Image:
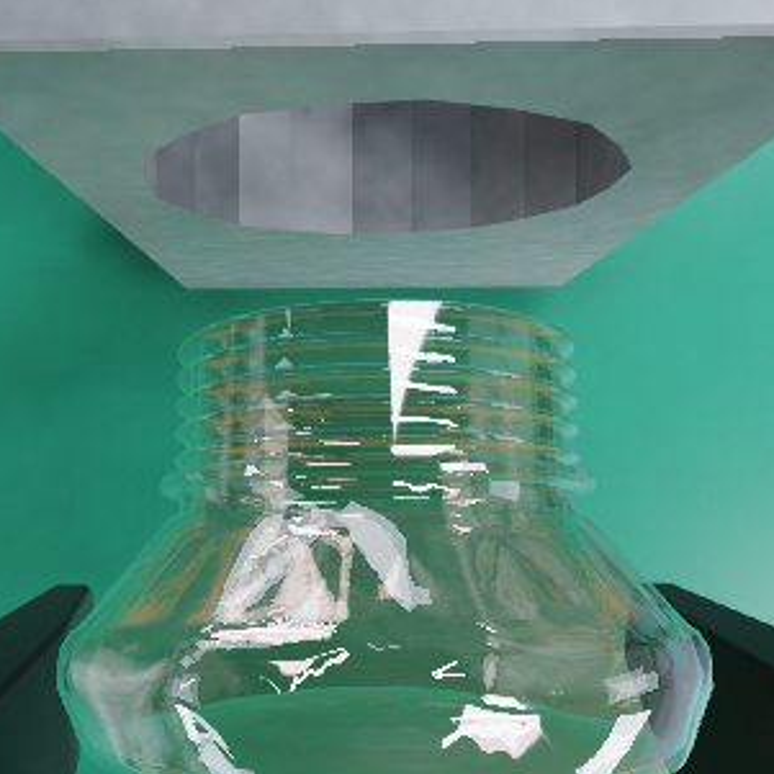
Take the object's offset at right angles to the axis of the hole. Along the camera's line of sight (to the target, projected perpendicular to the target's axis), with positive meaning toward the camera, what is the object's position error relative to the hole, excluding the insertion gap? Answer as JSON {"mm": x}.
{"mm": 3.9}
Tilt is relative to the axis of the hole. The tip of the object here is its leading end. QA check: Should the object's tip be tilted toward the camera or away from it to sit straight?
The tip should be tilted 10° toward the camera.
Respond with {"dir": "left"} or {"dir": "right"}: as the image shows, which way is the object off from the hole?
{"dir": "left"}
